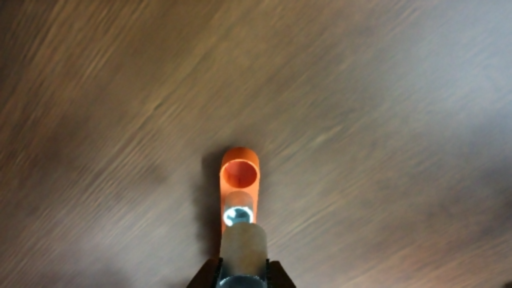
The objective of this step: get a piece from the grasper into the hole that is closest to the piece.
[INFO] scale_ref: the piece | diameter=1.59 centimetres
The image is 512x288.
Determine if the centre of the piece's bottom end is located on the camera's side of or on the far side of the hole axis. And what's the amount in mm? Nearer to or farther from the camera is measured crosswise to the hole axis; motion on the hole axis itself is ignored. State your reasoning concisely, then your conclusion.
Leading end at (244, 236), hole at (239, 175)
Gap along the axis ≈ 39.8 mm
Pushed straight in, it lands at (246, 171)
Its miss has a component of 4.3 px towards the camera
Scale that way ≈ 1.74 px/mm
Offset = 4.3 / 1.74 = 2.5 mm
Final answer: 2.5 mm to the camera's side
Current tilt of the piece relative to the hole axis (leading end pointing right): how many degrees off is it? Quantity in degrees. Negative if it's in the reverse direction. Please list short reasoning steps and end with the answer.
Leading end at (244, 236)
10 mm back along its center line: (243, 260)
If it were straight, that would be at (243, 260)
The difference has a component of 0.2 px right
At about 3.08 px/mm, that's 0.2 / 3.08 = 0.1 mm
Its back end leans asin(0.1 / 10) = 1° that way, so its leading end points left
Final answer: -1
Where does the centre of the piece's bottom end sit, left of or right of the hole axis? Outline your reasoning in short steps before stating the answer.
Leading end at (244, 236), hole at (239, 175)
Gap along the axis ≈ 39.8 mm
Pushed straight in, it lands at (246, 171)
Its miss has a component of 6.5 px right
Scale that way ≈ 2.14 px/mm
Offset = 6.5 / 2.14 = 3.0 mm
Final answer: Right
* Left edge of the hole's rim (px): (222, 174)
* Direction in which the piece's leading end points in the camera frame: [-0.01, -0.51, 0.86]
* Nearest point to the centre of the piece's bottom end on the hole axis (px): (235, 241)
